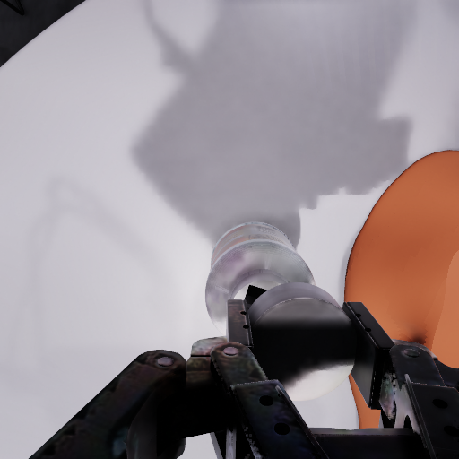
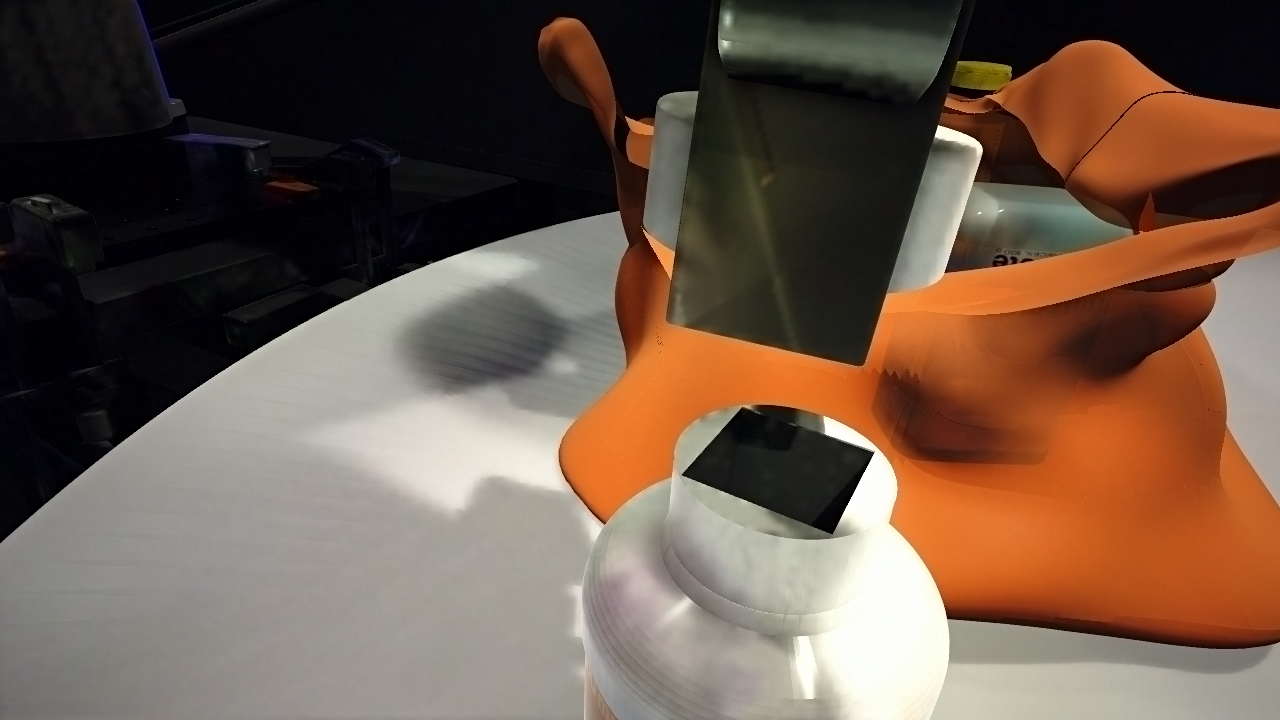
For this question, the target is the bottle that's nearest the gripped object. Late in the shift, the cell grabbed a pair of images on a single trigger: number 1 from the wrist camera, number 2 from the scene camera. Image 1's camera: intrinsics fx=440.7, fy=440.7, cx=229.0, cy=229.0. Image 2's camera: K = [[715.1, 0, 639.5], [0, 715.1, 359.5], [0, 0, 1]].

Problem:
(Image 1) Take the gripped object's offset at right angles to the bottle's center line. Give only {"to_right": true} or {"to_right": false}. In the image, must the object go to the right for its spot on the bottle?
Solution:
{"to_right": false}
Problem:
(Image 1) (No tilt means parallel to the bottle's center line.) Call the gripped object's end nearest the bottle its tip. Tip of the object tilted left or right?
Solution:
Left
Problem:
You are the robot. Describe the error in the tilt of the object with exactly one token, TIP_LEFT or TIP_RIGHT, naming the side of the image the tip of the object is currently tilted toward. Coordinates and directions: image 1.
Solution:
TIP_LEFT
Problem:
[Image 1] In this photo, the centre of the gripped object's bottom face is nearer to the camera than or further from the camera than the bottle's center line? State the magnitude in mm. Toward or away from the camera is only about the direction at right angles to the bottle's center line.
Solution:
Nearer, 1.3 mm
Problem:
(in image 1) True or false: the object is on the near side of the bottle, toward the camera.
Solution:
True
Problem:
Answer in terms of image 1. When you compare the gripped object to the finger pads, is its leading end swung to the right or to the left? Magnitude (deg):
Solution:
Left, 1°
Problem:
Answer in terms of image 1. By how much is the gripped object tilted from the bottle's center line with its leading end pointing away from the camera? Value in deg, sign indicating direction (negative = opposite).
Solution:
-4
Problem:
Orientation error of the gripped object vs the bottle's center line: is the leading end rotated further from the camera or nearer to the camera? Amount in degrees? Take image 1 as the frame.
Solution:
Nearer, 4°
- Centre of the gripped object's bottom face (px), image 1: (294, 331)
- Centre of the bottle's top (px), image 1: (264, 313)
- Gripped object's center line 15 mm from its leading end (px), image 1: (302, 350)
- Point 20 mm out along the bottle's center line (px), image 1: (268, 331)
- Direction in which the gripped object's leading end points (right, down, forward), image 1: [-0.04, -0.22, 0.98]
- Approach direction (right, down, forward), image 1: [0.00, -0.16, 0.99]
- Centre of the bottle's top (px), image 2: (783, 463)
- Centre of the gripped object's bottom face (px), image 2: (790, 237)
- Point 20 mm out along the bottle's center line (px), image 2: (806, 335)
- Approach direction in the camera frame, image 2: [-0.05, 0.88, 0.48]
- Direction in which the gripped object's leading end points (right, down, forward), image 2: [-0.11, 0.89, 0.45]
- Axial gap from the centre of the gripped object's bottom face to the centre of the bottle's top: 29.6 mm
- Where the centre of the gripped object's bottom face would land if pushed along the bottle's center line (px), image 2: (760, 424)
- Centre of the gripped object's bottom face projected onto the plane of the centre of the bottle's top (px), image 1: (284, 305)
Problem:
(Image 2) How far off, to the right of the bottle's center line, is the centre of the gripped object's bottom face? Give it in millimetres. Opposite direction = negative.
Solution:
-4.1
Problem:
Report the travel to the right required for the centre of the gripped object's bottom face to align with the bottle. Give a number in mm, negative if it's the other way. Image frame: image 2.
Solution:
+4.1
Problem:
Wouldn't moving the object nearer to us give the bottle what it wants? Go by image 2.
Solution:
Yes
